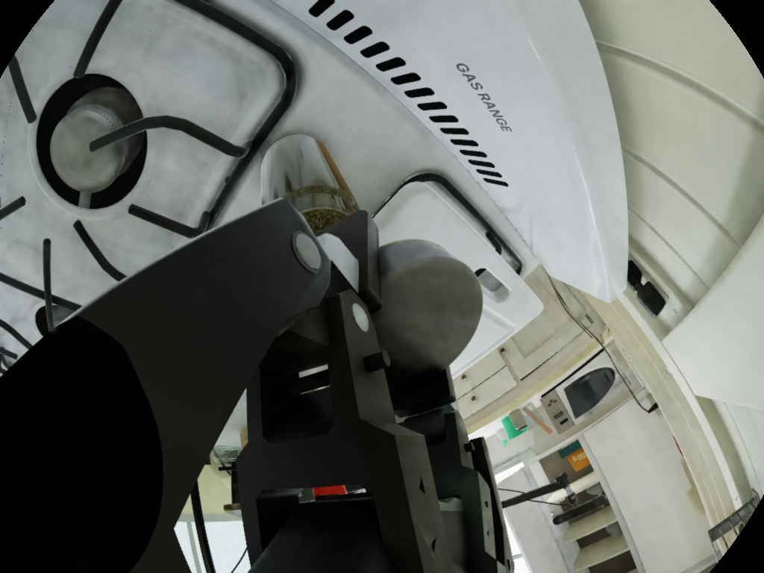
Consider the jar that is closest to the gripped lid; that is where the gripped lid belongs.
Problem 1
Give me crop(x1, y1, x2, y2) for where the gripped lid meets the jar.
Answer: crop(250, 100, 560, 410)
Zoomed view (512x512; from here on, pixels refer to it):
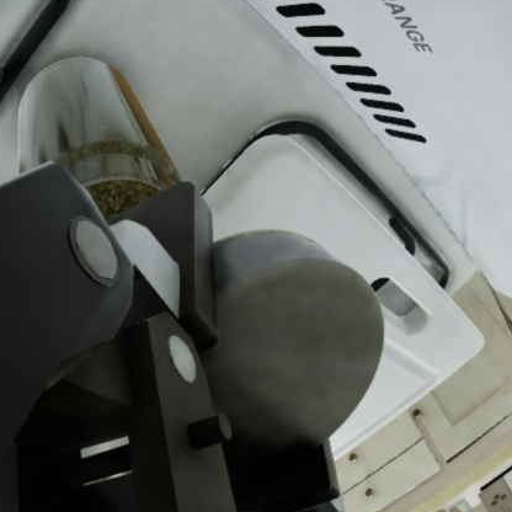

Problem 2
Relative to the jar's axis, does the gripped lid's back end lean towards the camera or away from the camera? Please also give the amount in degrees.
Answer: 15° towards

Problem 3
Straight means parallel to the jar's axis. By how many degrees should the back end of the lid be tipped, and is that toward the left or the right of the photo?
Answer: 8°, toward the left.

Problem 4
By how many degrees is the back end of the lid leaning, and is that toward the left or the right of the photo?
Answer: 8°, toward the right.

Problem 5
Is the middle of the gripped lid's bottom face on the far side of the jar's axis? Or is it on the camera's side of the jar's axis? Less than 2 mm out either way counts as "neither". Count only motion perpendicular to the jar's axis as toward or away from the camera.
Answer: neither

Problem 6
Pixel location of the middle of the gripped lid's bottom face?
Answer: (246, 344)

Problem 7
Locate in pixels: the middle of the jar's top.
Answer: (113, 246)

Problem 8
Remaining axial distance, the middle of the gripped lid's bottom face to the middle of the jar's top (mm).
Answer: 40.8 mm

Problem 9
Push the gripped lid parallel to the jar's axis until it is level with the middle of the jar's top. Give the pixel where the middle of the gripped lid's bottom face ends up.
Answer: (184, 218)

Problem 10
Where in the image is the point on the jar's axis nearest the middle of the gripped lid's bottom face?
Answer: (155, 381)
